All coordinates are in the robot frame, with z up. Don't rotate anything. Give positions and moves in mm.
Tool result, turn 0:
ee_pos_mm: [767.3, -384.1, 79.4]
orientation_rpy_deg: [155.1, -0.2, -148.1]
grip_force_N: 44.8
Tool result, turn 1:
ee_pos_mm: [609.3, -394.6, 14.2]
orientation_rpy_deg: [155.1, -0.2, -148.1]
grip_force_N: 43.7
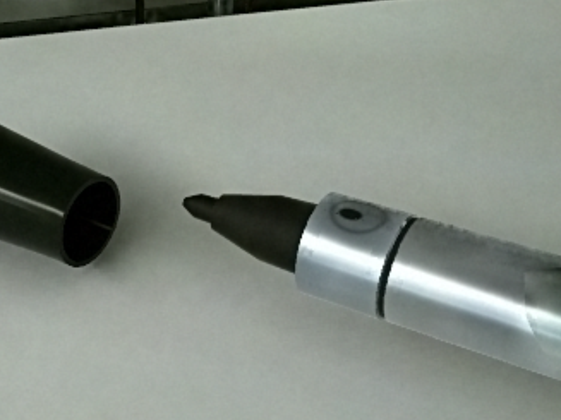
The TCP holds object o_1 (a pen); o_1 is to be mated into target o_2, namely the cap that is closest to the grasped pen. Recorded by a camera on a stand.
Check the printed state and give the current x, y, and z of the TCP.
[609.3, -394.6, 14.2]

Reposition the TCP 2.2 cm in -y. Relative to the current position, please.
[0.0, -22.0, 0.0]
